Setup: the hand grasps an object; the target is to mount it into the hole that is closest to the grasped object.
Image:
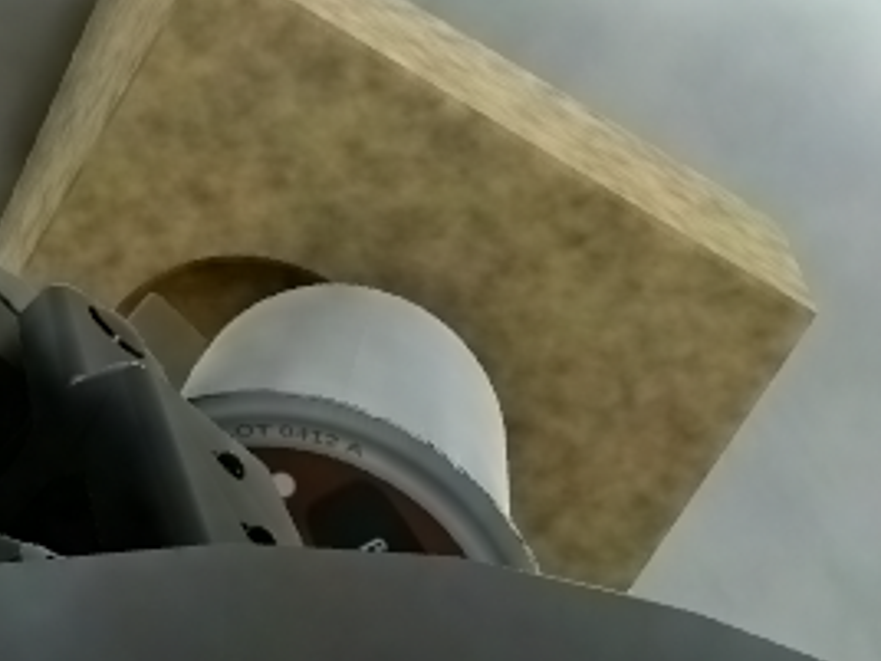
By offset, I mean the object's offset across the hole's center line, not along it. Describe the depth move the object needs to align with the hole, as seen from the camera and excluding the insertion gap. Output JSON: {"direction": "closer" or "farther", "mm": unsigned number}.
{"direction": "farther", "mm": 12}

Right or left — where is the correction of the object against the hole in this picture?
Left
